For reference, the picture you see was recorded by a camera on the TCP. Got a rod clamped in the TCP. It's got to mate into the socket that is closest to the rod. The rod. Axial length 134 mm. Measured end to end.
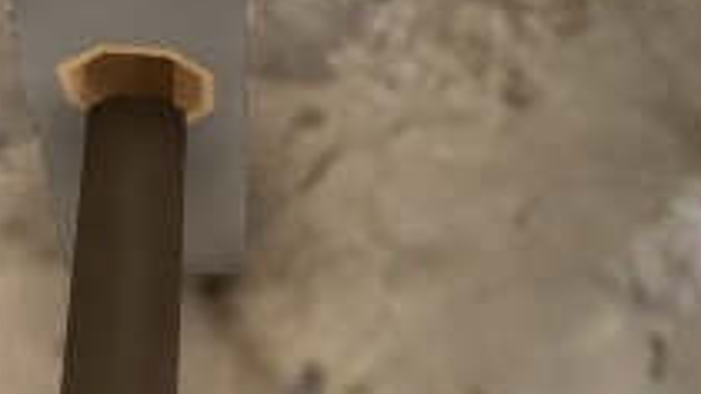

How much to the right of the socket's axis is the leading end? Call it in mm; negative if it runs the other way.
0

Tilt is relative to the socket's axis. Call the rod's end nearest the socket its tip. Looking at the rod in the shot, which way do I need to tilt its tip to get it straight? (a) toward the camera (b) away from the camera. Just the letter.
b

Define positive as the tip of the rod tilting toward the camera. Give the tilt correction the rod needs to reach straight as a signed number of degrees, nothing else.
-2

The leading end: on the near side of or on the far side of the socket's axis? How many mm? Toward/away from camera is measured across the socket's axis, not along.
far side, 5 mm

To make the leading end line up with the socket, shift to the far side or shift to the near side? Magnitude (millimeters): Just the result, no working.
near side, 5 mm
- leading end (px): (137, 118)
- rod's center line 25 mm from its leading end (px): (124, 326)
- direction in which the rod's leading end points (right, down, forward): [0.02, -0.78, 0.62]
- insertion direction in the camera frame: [0.02, -0.76, 0.65]

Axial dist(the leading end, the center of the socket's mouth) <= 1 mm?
yes
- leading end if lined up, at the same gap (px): (136, 92)
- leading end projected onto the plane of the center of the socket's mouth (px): (137, 115)
